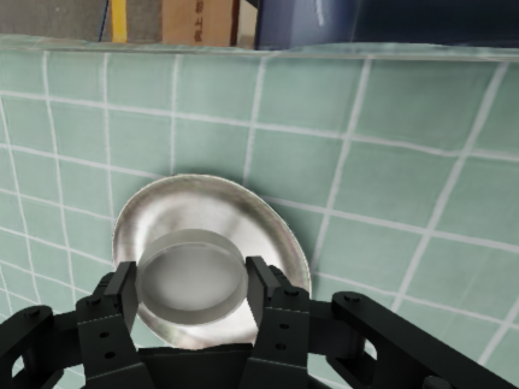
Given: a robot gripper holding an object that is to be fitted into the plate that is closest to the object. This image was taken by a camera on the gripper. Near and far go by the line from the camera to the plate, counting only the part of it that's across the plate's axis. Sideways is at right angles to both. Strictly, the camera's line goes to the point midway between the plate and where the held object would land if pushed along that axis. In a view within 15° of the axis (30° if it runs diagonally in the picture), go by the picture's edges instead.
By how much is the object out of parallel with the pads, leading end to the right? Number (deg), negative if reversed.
0
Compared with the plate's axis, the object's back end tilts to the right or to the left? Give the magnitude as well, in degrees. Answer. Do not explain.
28 deg right
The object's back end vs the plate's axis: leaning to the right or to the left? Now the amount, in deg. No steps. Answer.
28 deg right
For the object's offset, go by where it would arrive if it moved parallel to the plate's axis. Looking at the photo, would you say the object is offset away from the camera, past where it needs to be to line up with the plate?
No
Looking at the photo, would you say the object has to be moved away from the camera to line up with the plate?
Yes
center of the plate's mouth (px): (199, 277)
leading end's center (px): (191, 273)
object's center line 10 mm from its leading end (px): (192, 287)
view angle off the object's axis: 40 deg
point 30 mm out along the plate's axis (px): (178, 301)
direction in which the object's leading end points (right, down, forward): [-0.05, -0.59, 0.81]
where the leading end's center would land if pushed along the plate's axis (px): (221, 239)
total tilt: 28 deg
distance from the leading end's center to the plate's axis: 32.9 mm
